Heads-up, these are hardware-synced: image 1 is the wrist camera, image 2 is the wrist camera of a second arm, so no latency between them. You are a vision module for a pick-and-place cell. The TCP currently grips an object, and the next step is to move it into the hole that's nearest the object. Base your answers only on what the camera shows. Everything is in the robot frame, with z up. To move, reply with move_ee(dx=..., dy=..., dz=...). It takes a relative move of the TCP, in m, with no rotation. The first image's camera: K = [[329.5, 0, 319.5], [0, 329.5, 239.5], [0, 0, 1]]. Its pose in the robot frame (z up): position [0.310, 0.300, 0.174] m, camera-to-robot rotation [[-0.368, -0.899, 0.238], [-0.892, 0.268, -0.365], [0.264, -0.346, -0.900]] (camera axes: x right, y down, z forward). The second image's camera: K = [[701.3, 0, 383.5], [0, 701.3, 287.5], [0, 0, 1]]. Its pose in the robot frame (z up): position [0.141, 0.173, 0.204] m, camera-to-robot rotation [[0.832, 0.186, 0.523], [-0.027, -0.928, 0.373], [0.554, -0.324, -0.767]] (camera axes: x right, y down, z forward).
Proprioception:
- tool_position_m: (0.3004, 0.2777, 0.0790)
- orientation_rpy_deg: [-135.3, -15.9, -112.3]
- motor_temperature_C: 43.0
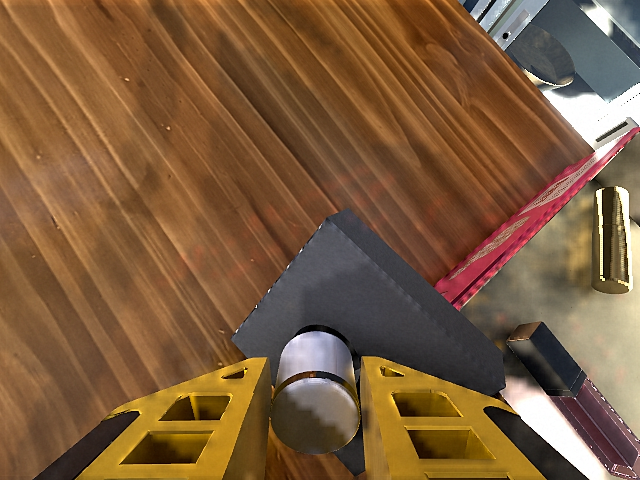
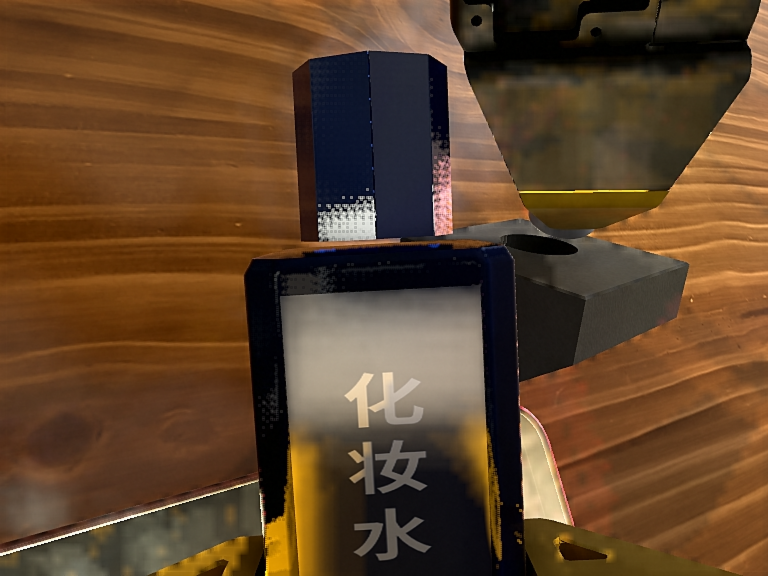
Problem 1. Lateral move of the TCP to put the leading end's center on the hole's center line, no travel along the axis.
move_ee(dx=-0.0038, dy=0.0021, dz=-0.0043)
